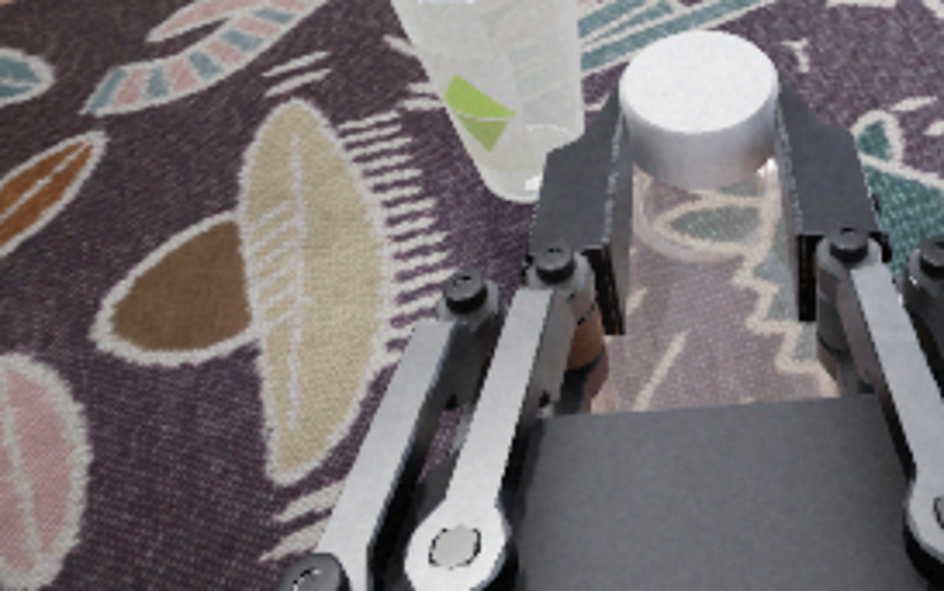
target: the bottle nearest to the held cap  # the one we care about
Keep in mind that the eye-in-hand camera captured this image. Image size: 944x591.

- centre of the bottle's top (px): (704, 187)
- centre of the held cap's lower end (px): (702, 131)
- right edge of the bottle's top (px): (785, 181)
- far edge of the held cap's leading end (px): (699, 80)
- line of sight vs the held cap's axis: 44°
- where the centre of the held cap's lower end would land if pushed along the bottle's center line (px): (706, 188)
